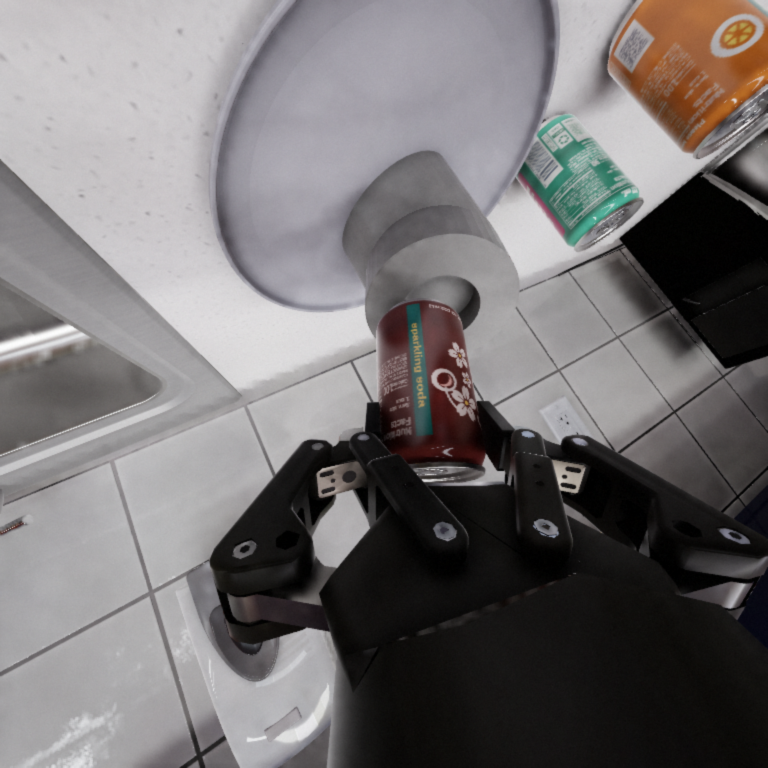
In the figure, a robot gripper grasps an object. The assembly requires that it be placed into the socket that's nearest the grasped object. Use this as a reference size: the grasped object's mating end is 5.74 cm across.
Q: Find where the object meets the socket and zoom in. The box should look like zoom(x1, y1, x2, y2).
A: zoom(280, 170, 620, 510)
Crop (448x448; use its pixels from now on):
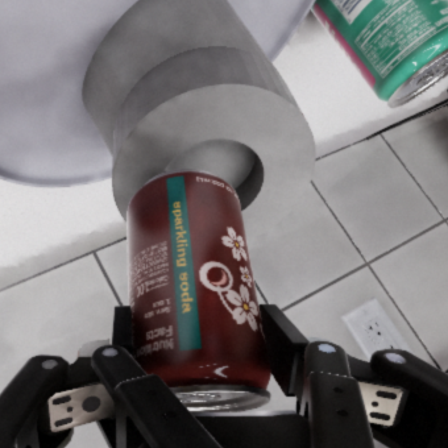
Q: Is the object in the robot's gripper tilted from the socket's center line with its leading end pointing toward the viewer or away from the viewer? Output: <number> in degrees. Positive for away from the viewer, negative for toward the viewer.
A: -10
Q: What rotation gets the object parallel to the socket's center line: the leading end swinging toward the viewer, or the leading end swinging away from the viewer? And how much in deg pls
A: away, 10 degrees
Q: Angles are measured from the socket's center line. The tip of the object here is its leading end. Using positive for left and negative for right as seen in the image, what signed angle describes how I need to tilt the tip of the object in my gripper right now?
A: 3°
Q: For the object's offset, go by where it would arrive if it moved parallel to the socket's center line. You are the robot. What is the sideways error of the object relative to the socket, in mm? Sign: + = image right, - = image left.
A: -17.1 mm
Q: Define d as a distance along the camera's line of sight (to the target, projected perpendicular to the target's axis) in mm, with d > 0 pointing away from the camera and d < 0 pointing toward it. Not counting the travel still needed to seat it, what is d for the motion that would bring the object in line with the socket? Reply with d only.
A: 13.1
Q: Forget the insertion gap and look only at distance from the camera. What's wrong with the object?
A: Too close to the camera.
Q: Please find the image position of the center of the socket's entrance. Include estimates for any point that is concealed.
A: (211, 185)
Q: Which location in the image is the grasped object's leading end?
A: (181, 199)
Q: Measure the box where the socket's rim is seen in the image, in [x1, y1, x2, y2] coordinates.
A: [159, 138, 264, 223]
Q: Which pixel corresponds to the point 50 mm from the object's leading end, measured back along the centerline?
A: (189, 283)
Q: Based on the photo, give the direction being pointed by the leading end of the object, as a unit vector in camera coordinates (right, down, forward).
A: [-0.02, -0.89, 0.46]
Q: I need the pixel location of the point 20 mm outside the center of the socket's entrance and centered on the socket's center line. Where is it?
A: (216, 208)
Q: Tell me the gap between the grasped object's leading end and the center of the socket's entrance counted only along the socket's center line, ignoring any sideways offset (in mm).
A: 21.3 mm
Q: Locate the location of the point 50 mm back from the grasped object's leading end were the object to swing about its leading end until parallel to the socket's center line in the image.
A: (191, 272)
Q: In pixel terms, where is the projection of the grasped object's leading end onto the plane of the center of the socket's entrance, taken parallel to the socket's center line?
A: (177, 174)
